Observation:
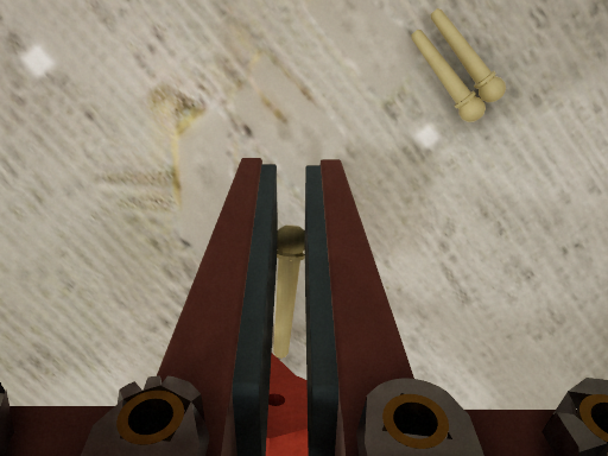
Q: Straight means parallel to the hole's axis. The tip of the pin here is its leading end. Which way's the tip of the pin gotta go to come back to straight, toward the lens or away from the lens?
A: Away
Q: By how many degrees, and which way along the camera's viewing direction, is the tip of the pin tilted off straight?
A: 7° toward the camera
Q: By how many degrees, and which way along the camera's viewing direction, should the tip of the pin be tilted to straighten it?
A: 7° away from the camera
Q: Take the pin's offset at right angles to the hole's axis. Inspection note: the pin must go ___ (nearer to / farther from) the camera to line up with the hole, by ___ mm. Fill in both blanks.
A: Farther from, 6.0 mm
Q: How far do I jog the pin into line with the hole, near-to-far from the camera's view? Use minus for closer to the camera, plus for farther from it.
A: +6.0 mm
